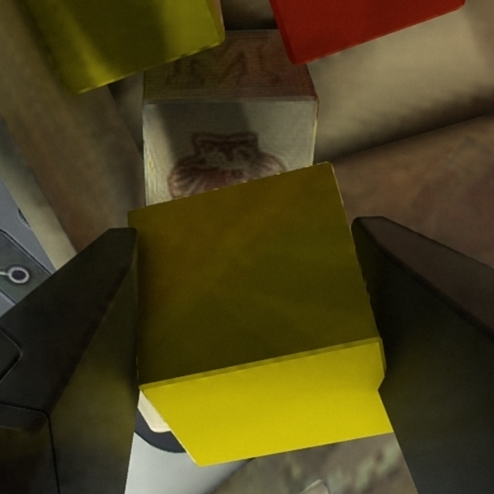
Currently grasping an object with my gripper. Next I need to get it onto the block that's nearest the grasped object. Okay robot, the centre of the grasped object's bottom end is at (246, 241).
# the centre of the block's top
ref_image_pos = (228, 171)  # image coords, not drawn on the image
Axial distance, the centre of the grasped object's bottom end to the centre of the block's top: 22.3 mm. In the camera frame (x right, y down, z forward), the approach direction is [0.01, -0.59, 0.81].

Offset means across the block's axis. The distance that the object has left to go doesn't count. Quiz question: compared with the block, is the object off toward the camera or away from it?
Toward it
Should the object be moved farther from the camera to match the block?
Yes
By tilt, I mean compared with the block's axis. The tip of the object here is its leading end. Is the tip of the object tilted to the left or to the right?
The tip is tilted to the left.
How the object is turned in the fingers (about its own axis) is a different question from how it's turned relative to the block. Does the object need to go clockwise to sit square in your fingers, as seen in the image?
Yes
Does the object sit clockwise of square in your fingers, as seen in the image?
No
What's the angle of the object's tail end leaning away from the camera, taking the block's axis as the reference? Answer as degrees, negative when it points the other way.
15
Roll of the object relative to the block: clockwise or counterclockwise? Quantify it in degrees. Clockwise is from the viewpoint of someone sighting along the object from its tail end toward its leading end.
Counterclockwise, 16°
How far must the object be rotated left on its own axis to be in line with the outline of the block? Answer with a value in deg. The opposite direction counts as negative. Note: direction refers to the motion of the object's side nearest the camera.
-16
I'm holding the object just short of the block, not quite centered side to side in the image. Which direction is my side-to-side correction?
Leftward.
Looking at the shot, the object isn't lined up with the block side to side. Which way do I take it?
Left
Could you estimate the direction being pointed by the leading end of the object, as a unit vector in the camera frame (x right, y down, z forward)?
[-0.07, -0.77, 0.63]
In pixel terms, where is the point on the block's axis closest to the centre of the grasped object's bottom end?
(238, 255)
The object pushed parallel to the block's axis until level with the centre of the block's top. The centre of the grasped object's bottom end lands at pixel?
(235, 159)
